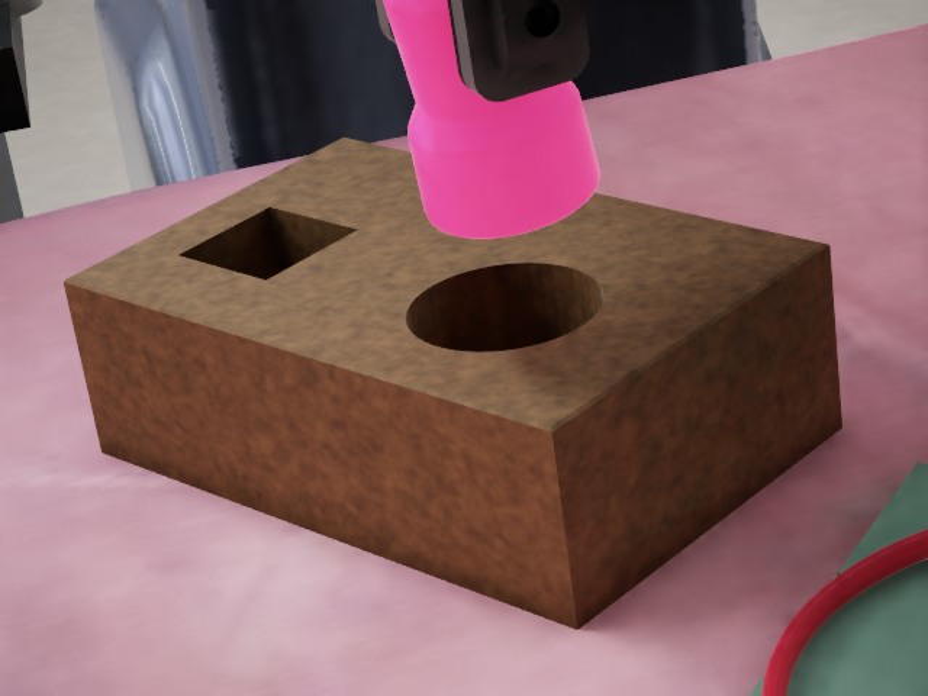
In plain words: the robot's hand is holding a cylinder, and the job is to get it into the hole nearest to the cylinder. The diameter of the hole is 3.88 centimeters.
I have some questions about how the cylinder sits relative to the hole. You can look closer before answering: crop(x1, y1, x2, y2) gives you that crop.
crop(350, 60, 810, 520)
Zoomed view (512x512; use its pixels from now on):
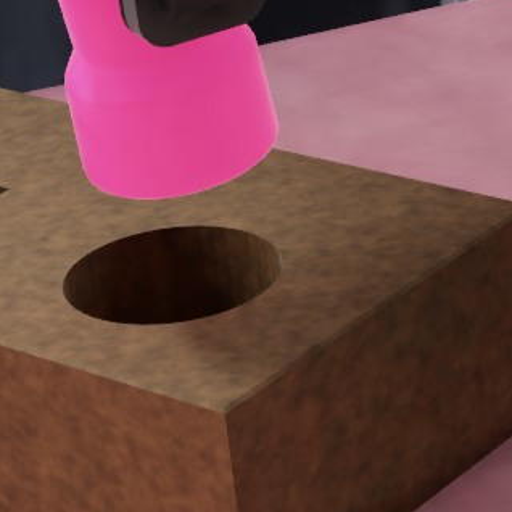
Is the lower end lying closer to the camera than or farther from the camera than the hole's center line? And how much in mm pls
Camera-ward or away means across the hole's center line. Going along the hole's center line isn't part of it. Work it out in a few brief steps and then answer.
Lower end at [183, 156], hole at [171, 273]
Gap along the axis ≈ 28.1 mm
Pushed straight in, it lands at [202, 307]
Its miss has a component of 37.6 px closer to the camera
Scale that way ≈ 2.52 px/mm
Offset = 37.6 / 2.52 = 14.9 mm
Answer: 14.9 mm closer
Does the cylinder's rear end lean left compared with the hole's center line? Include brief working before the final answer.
Lower end at [183, 156]
10 mm back along its center line: [170, 102]
If it were straight, that would be at [175, 101]
The difference has a component of 6.0 px left
At about 6.1 px/mm, that's 6.0 / 6.1 = 1.0 mm
Its rear end leans asin(1.0 / 10) = 6° that way, so its lower end points right
Answer: Yes
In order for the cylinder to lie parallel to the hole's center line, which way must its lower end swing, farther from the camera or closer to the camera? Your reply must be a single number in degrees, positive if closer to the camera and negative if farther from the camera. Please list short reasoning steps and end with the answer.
If it were straight, the cylinder would be seen about 67° from end-on
It's seen about 65° from end-on
Its rear end leans 67 - 65 = 2° closer to the camera, so its lower end points farther from the camera
Answer: 2
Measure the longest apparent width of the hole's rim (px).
221
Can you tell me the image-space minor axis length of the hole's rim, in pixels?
95
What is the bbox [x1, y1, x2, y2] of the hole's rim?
[62, 225, 282, 324]
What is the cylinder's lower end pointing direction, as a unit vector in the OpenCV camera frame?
[0.22, 0.86, 0.47]
